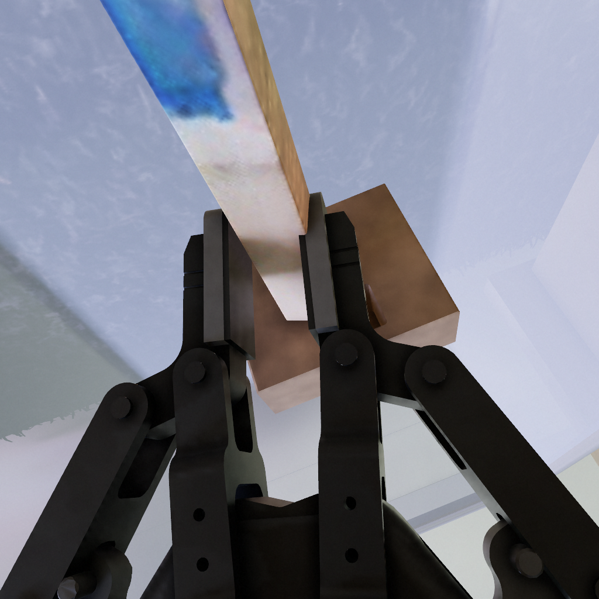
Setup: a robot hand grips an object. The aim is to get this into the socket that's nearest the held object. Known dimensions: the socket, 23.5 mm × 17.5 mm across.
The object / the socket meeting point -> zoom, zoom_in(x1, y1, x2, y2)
zoom_in(200, 130, 470, 400)
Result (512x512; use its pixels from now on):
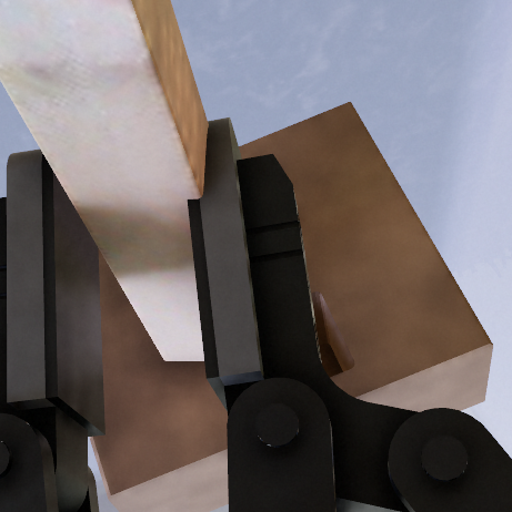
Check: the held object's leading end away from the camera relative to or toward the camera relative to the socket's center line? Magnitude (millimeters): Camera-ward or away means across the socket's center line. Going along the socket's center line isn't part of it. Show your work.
Leading end at [214, 332], socket at [278, 351]
Gap along the axis ≈ 3.4 mm
Pushed straight in, it lands at [217, 340]
Its miss has a component of 29.2 px away from the camera
Scale that way ≈ 4.75 px/mm
Offset = 29.2 / 4.75 = 6.1 mm
=> 6.1 mm away
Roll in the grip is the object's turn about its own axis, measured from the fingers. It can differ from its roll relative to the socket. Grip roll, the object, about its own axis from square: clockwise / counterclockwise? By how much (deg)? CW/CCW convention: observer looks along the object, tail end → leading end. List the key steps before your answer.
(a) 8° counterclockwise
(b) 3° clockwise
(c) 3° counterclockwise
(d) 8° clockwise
Across its leading end, its midline runs from [166, 332] to [262, 332]
Square in the fingers, that would run from [166, 339] to [262, 326]
So it's rolled about 8° clockwise
=> d
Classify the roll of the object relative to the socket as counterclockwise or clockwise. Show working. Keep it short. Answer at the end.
Across its leading end, its midline runs from [166, 332] to [262, 332]
Matched to the socket, that would run from [169, 351] to [259, 314]
So it's rolled about 24° clockwise
=> clockwise
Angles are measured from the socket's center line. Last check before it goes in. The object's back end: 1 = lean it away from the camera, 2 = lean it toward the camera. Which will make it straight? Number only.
1
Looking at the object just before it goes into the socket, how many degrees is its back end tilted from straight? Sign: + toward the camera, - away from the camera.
+3°
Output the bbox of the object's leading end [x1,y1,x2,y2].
[163, 302, 264, 362]
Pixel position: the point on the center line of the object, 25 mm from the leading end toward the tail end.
[187, 269]
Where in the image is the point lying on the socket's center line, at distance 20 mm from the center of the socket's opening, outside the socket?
[263, 298]
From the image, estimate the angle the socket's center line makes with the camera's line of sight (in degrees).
27
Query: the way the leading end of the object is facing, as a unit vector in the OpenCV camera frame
[0.20, 0.42, 0.89]
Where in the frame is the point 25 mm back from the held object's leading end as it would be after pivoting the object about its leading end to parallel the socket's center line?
[186, 262]
